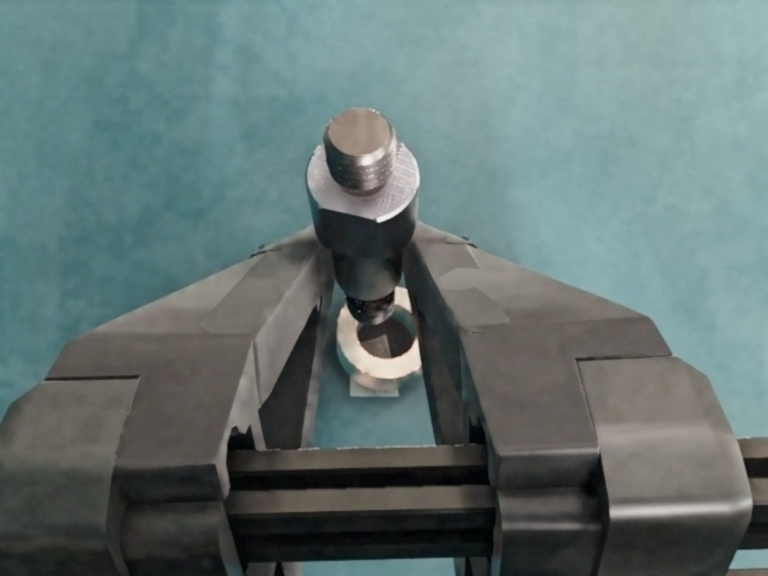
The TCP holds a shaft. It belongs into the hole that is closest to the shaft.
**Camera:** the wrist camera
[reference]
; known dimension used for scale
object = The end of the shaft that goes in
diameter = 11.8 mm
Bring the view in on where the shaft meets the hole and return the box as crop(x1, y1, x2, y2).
crop(280, 180, 470, 370)
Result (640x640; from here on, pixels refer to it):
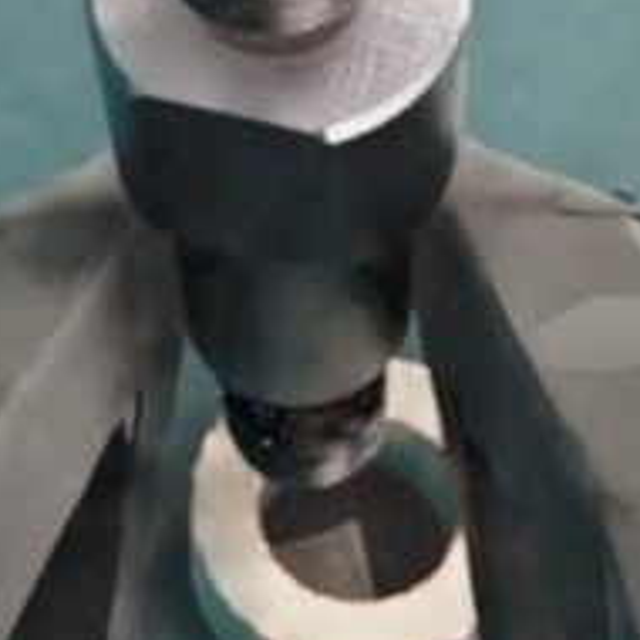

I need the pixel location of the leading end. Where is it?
(307, 423)

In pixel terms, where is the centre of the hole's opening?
(359, 505)

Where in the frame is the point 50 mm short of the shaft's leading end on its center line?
(281, 36)

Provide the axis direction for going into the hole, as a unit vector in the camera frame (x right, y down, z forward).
[-0.06, 0.43, 0.90]

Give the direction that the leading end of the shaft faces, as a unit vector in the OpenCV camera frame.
[0.01, 0.44, 0.90]

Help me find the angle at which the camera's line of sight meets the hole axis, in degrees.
22.7 degrees

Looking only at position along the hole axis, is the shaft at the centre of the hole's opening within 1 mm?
No

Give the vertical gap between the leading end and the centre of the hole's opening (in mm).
7.8 mm

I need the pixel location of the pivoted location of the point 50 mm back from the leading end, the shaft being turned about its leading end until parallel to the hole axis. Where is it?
(348, 39)

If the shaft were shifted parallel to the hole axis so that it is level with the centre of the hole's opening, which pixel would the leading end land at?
(303, 466)

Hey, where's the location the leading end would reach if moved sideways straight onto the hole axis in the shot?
(366, 464)

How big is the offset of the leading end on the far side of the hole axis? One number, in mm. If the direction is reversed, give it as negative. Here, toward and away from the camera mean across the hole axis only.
2.6

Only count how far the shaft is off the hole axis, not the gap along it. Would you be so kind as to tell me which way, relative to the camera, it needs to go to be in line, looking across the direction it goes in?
Toward the camera
